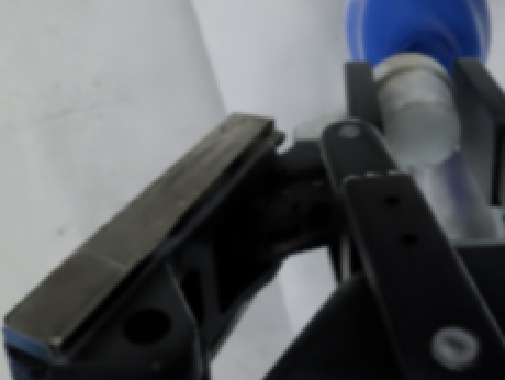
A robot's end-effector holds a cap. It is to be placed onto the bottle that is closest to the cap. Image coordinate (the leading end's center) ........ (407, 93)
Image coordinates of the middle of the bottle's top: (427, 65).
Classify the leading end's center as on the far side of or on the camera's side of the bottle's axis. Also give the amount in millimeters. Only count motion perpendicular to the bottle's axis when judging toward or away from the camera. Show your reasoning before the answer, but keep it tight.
Leading end at (407, 93), bottle at (427, 65)
Gap along the axis ≈ 19.3 mm
Pushed straight on, it lands at (403, 73)
Its miss has a component of 2.2 px away from the camera
Scale that way ≈ 3.15 px/mm
Offset = 2.2 / 3.15 = 0.7 mm
Answer: 0.7 mm to the far side
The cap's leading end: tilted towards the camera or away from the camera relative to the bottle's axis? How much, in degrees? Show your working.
Leading end at (407, 93)
20 mm back along its center line: (419, 127)
If it were straight, that would be at (411, 120)
The difference has a component of 9.4 px away from the camera
At about 3.84 px/mm, that's 9.4 / 3.84 = 2.4 mm
Its rear end leans asin(2.4 / 20) = 7° that way, so its leading end points towards the camera
Answer: 7 degrees towards
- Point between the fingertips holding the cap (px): (409, 93)
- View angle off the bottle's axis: 17 degrees
